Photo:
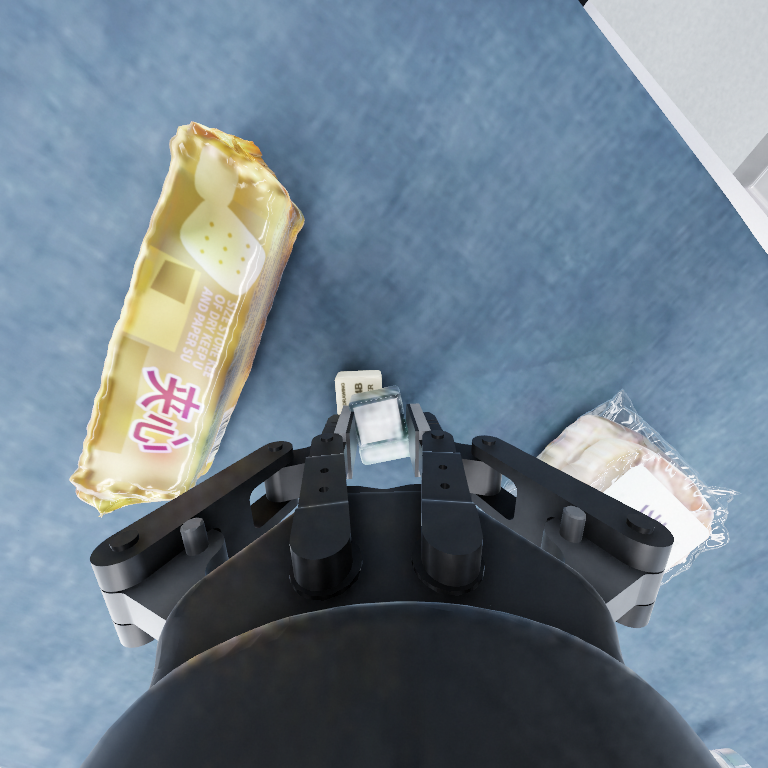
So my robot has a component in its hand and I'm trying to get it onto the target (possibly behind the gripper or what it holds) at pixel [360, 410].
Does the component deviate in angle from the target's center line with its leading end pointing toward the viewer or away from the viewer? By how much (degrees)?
0°
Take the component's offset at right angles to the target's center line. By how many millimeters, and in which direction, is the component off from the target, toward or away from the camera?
3 mm away from the camera
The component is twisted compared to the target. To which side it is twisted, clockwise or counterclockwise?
Counterclockwise
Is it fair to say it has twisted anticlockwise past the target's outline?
Yes
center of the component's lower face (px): (380, 418)
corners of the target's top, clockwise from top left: (334, 378), (381, 375), (383, 441), (340, 443)
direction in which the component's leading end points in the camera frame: [-0.02, -0.27, 0.96]
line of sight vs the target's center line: 21°
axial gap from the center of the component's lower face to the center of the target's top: 3 mm
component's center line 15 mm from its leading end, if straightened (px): (381, 429)
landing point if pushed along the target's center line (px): (380, 416)
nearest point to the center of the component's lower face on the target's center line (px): (359, 412)
